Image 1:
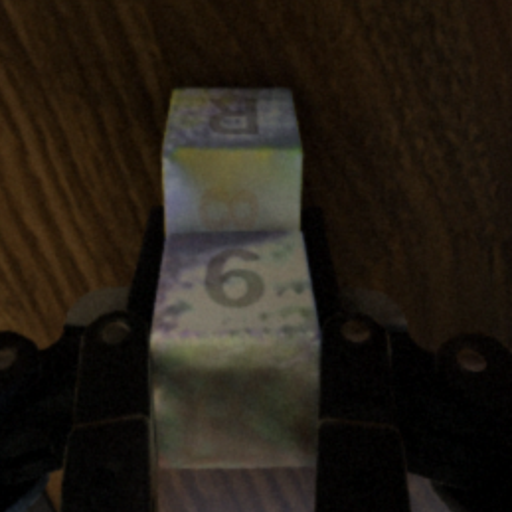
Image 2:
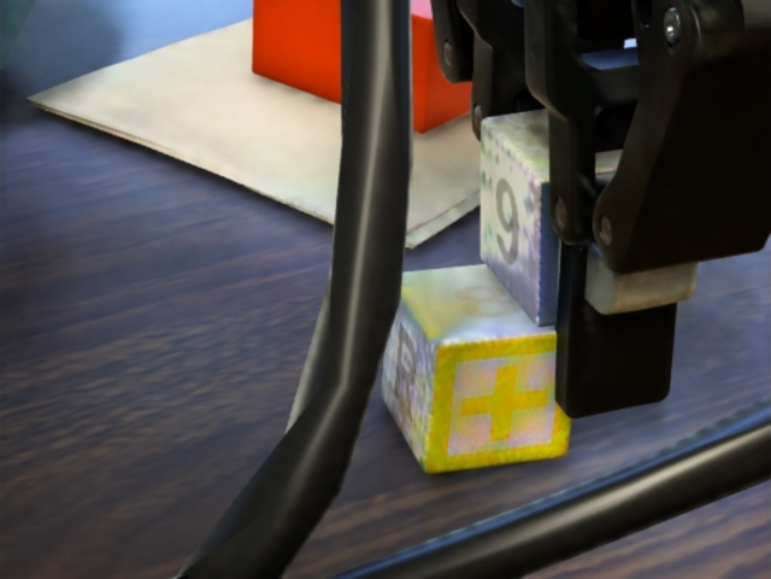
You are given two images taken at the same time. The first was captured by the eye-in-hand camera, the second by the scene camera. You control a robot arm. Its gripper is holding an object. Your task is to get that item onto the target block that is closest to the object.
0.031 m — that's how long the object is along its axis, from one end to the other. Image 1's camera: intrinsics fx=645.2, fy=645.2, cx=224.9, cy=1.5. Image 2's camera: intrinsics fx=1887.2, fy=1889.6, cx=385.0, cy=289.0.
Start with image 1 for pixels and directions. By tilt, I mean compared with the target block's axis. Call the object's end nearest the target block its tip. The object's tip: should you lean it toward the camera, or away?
toward
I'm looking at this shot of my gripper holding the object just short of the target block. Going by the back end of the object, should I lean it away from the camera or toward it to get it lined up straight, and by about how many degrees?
Away from the camera, 4°
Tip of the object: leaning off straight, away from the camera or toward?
Away
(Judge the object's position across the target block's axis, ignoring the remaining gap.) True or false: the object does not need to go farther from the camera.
True
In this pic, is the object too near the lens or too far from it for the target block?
Too far
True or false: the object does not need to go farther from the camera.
True
